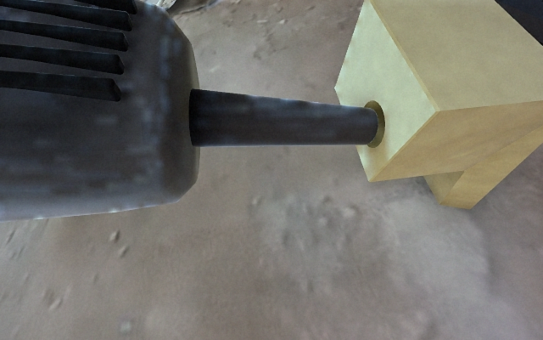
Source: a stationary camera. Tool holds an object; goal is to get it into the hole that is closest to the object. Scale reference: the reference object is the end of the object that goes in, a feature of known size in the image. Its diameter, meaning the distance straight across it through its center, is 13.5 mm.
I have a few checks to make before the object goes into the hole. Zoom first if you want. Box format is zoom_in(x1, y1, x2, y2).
zoom_in(280, 70, 420, 210)
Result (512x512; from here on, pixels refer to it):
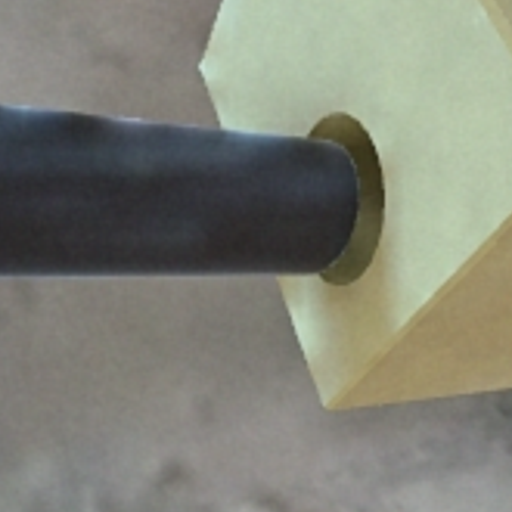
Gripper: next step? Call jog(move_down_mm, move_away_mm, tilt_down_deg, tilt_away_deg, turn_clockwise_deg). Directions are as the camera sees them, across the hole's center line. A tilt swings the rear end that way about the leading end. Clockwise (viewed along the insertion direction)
jog(-0.6, 0.5, 8, 5, 0)
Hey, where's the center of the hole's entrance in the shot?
(334,200)
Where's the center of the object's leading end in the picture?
(322,208)
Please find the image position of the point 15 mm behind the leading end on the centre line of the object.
(162,201)
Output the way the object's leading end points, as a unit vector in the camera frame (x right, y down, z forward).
[0.98, 0.01, 0.18]
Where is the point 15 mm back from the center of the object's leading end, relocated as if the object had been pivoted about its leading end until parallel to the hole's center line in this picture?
(157,226)
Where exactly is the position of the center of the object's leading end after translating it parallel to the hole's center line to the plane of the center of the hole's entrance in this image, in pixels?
(338,207)
